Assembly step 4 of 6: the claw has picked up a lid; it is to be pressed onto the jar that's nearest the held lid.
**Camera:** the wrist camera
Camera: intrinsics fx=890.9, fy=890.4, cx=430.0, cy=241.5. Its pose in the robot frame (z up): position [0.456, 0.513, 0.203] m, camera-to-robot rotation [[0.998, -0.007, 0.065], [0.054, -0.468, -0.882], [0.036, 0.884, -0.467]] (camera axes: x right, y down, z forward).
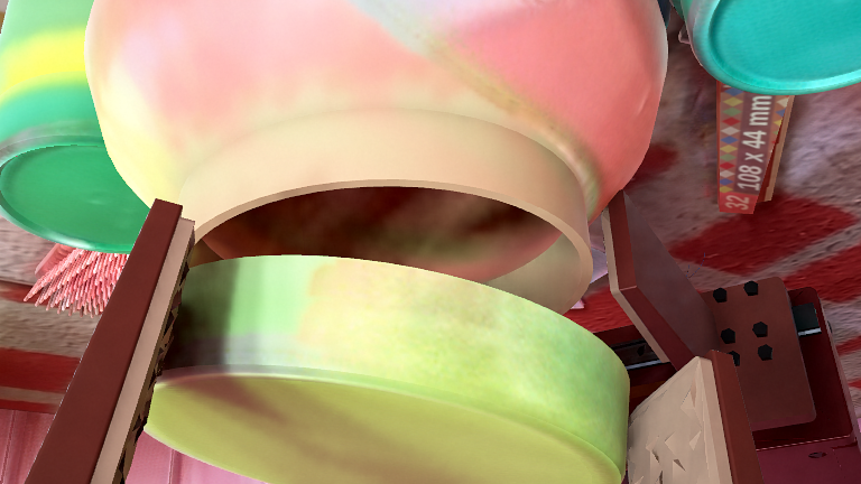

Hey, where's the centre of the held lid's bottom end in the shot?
[385, 367]
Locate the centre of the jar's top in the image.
[384, 289]
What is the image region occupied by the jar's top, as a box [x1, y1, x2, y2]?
[170, 179, 594, 361]
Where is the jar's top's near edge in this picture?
[383, 178]
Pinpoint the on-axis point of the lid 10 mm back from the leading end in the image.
[375, 422]
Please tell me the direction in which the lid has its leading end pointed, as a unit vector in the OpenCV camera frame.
[0.14, -0.88, 0.46]
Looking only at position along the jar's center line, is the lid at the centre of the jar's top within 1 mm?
no
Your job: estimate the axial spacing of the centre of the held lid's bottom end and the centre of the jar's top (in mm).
17.0
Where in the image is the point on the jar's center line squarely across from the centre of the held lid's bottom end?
[385, 374]
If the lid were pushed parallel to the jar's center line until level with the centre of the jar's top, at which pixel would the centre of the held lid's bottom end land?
[383, 279]
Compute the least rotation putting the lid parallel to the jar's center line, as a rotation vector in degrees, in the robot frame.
[-1, 10, 0]
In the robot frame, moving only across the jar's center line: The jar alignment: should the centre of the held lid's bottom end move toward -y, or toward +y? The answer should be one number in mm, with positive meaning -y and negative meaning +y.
+4.0
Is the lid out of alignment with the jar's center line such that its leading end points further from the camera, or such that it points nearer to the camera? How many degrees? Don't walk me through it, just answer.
1° nearer
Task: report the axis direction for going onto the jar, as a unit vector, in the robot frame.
[0.00, 0.00, -1.00]
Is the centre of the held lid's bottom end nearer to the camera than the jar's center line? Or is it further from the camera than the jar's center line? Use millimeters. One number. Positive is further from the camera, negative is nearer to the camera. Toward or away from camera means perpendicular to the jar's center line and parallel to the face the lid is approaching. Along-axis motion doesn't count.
-4.0
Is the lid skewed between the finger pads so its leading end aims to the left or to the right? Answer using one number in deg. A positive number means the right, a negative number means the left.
0
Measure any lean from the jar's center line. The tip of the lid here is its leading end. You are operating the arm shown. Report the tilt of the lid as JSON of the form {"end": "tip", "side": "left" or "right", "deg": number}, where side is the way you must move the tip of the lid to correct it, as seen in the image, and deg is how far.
{"end": "tip", "side": "left", "deg": 10}
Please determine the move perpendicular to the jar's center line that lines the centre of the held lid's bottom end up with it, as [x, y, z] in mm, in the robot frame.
[0.2, -4.0, 0.0]
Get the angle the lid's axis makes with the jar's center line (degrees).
10
